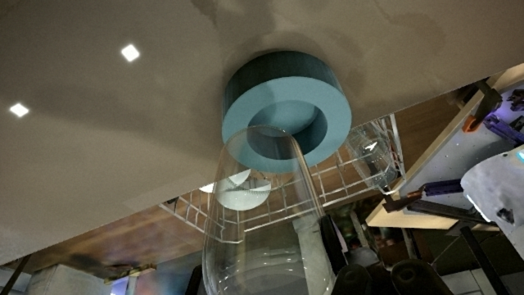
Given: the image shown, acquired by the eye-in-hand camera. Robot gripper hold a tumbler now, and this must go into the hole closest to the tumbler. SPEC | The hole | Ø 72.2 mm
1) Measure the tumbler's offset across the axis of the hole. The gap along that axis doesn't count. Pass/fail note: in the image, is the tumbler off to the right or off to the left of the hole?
Off to the left
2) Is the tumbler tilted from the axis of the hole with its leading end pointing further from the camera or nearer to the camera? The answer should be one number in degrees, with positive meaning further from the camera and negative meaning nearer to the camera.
+15
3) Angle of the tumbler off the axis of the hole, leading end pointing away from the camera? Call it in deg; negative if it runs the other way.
+15
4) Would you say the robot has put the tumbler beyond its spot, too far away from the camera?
No
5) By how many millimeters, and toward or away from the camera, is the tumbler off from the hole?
4.7 mm toward the camera.
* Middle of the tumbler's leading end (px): (261, 160)
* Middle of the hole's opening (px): (287, 132)
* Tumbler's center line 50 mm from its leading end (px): (264, 203)
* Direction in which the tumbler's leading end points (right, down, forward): [-0.05, -0.53, 0.85]
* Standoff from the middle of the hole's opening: 31.6 mm
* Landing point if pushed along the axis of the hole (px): (258, 133)
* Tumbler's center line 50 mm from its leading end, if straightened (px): (267, 215)
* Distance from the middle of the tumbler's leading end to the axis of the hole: 25.5 mm
